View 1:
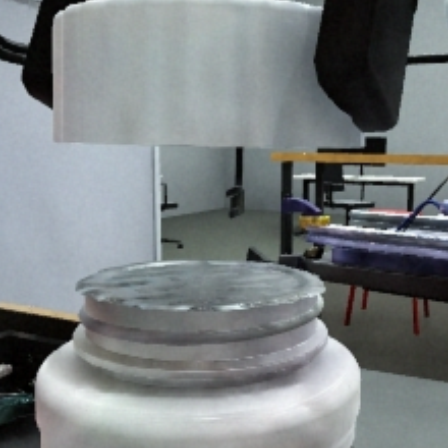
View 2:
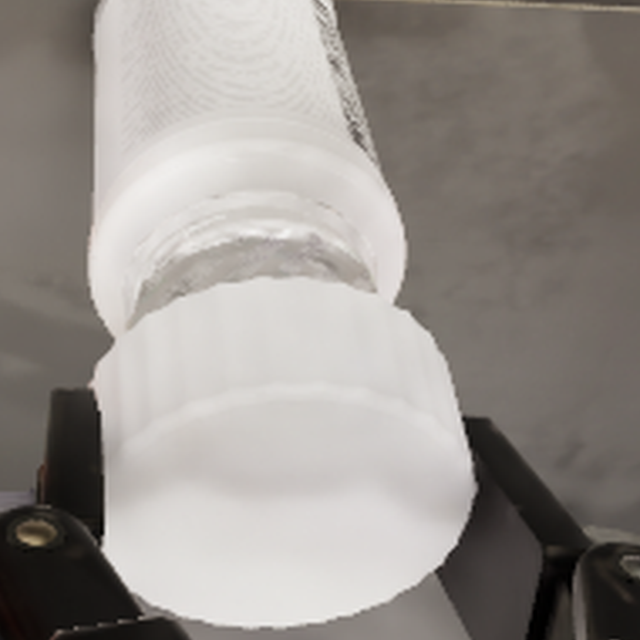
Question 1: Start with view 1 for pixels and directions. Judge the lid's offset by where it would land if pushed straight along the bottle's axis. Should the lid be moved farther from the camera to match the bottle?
No

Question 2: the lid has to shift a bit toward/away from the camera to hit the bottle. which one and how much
toward, 4.9 mm

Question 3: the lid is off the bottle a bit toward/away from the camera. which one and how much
away, 4.9 mm

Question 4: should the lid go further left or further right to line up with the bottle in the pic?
further left
